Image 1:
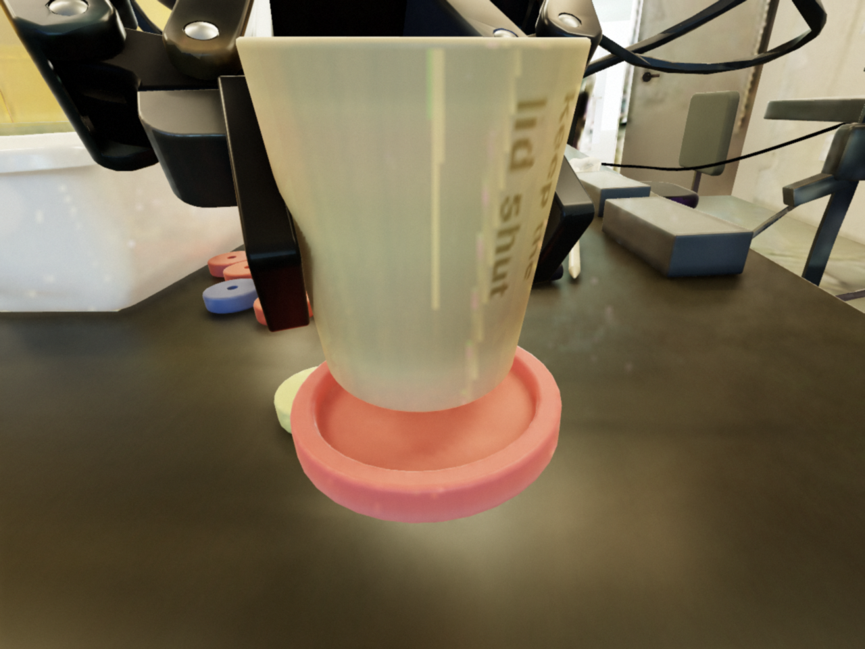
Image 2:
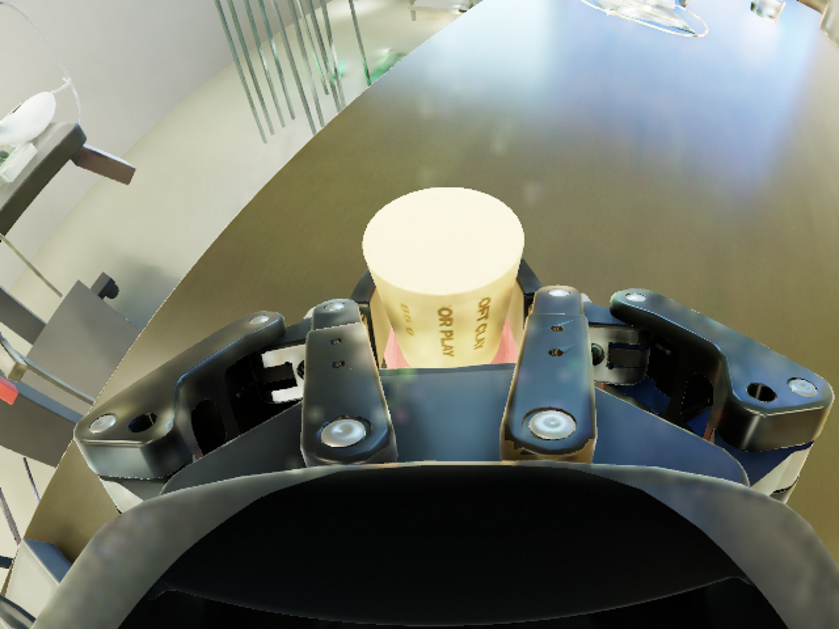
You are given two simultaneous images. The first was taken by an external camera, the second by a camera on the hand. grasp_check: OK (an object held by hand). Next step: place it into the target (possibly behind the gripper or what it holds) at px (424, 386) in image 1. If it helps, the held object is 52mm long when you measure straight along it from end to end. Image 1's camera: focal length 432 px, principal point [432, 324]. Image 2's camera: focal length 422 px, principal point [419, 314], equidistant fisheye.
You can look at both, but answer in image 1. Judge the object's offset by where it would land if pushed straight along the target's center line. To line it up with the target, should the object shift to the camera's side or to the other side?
the camera's side
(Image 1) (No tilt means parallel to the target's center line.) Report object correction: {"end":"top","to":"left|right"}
{"end":"top","to":"left"}
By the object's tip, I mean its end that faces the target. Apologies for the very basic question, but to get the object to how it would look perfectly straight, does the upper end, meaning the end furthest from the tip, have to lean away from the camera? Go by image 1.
Yes
